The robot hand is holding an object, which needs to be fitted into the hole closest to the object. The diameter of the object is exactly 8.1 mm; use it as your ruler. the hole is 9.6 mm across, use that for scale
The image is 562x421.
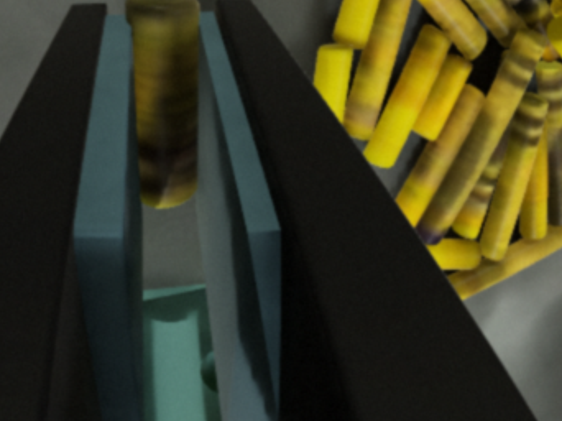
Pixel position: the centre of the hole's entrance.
(232,369)

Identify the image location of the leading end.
(166,195)

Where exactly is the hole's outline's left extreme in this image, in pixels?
(199,370)

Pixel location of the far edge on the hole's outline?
(231,345)

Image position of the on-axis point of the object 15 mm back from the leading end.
(165,94)

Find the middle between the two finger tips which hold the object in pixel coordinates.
(164,118)

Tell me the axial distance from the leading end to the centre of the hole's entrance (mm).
29.2

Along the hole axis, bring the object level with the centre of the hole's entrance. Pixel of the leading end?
(174,334)

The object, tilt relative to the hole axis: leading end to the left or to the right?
Left

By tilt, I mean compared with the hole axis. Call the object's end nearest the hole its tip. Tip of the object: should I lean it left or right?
Right.

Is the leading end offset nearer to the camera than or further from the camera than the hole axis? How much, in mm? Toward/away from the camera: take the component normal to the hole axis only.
7.3 mm further

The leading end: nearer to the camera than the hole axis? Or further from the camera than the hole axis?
Further

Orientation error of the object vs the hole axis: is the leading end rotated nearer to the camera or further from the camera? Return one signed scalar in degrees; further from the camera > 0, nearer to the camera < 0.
-1.0
